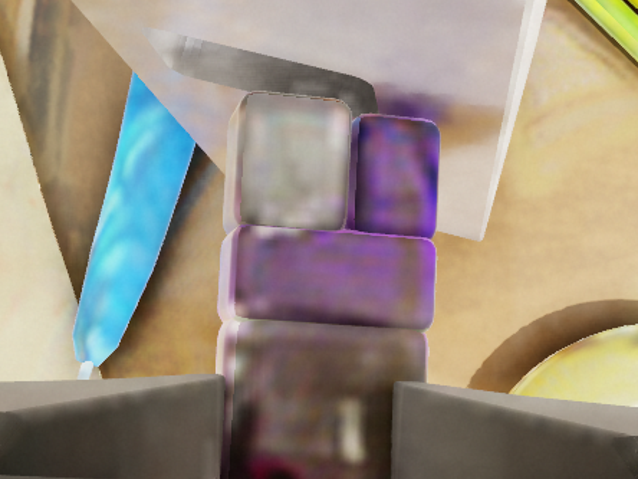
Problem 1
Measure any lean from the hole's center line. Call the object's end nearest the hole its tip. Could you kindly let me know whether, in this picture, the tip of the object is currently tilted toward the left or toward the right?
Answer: The tip is tilted toward the left.

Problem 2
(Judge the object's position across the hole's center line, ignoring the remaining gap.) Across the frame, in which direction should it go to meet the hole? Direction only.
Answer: left

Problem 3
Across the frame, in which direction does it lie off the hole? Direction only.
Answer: right

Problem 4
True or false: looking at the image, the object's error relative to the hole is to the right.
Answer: True

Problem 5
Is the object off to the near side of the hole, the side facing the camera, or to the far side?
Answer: near

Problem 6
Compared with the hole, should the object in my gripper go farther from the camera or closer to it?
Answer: It should go farther from the camera.

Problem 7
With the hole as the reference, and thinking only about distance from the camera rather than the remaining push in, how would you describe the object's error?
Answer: Closer to the camera than the target
